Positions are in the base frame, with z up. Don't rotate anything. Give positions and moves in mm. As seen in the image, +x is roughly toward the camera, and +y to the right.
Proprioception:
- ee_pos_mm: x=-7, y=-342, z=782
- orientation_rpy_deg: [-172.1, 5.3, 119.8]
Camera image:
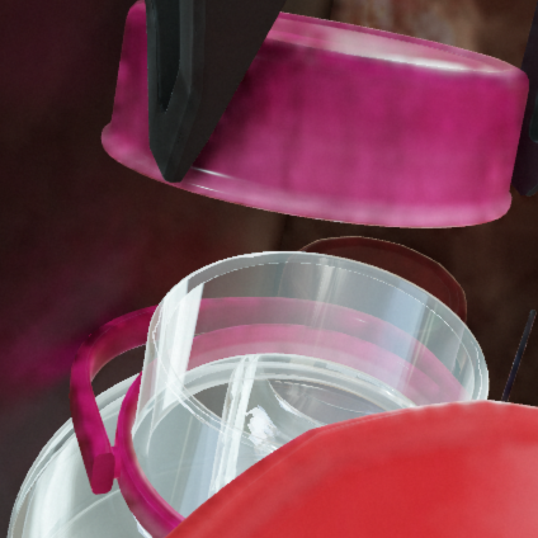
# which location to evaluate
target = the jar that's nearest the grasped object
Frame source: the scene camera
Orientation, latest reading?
[-172.1, 5.3, 119.8]
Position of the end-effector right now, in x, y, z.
x=-7, y=-342, z=782
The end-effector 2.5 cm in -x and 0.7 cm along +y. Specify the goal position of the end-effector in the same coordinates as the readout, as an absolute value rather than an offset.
x=-32, y=-335, z=782
